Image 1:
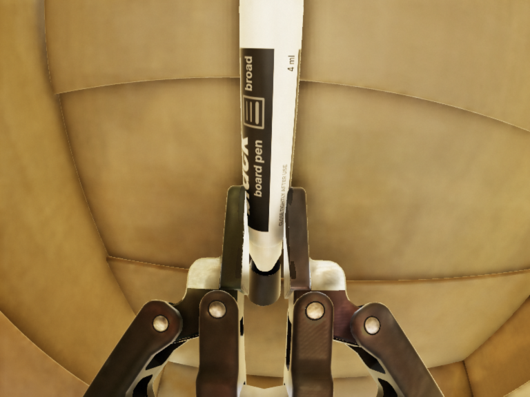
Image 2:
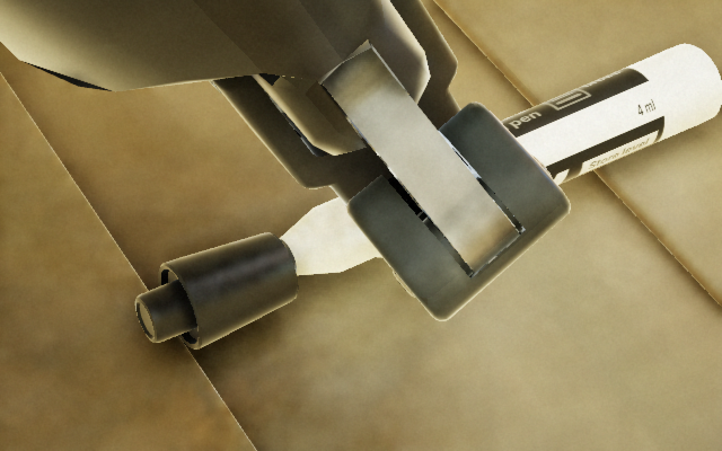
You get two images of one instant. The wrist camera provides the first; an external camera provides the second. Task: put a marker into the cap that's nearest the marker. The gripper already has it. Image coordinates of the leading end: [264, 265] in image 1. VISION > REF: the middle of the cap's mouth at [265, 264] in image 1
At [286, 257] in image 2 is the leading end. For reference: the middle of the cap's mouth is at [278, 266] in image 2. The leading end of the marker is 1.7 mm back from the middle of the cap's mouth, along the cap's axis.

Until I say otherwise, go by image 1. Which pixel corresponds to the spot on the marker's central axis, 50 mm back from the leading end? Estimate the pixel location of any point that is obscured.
[267, 170]

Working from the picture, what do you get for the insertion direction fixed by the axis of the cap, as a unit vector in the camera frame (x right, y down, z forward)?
[-0.04, 0.83, 0.56]

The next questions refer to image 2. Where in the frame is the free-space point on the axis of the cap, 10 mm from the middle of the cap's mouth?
[321, 249]

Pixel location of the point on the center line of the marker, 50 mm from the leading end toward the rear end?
[485, 171]

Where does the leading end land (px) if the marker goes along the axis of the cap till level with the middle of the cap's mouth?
[279, 260]

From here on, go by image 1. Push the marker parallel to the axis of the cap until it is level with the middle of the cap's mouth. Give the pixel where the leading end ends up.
[264, 267]

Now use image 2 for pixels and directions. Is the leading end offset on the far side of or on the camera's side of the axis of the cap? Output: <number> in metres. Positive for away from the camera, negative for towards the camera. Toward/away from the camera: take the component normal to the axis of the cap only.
-0.001

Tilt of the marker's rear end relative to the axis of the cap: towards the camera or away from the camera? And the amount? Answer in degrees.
Away, 1 degree

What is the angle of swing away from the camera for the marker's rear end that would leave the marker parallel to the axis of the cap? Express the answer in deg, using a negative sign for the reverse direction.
-1

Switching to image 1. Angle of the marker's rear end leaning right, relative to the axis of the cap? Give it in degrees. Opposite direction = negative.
-1
